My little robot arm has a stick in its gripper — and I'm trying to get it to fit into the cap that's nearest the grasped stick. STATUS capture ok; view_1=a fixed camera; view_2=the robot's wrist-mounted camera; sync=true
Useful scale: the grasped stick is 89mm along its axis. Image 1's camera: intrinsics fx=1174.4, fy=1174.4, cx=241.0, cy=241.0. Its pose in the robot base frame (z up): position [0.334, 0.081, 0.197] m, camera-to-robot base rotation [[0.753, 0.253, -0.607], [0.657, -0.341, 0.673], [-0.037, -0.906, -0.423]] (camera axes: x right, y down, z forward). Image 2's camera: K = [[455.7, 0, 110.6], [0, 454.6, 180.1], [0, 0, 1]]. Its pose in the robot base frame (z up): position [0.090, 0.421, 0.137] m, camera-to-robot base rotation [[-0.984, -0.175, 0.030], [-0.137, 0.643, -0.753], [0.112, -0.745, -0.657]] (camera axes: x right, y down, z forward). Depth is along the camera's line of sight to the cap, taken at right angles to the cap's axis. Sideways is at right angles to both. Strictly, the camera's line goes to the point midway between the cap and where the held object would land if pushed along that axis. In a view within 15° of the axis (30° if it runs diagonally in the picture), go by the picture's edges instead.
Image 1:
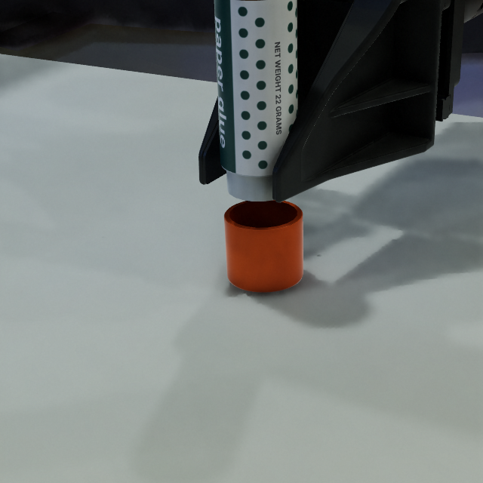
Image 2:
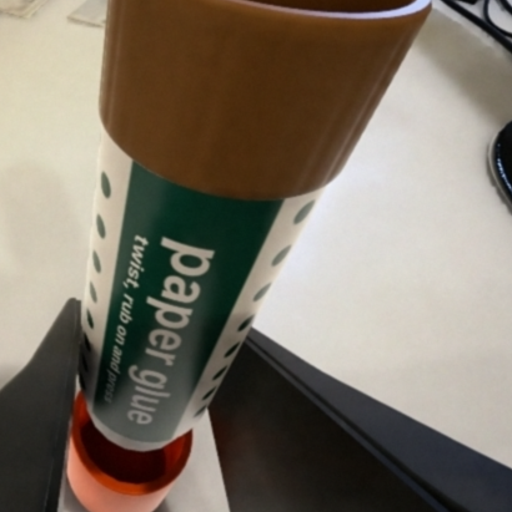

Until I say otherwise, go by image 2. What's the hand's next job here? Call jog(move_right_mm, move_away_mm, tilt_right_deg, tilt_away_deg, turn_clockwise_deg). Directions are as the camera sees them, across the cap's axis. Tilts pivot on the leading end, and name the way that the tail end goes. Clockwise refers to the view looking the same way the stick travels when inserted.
jog(1.0, -1.9, 1, 0, 0)
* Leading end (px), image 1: (259, 188)
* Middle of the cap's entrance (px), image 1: (263, 213)
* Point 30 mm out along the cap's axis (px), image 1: (260, 135)
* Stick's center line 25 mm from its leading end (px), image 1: (258, 122)
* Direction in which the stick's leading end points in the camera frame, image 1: [0.03, 0.90, 0.44]
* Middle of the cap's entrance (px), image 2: (132, 422)
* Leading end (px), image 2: (138, 392)
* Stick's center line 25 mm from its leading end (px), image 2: (156, 331)
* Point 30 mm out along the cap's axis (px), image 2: (155, 359)
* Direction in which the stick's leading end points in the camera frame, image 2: [-0.10, 0.75, 0.65]
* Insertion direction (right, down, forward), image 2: [-0.11, 0.75, 0.66]
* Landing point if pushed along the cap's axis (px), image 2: (131, 412)
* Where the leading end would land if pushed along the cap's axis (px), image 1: (260, 215)
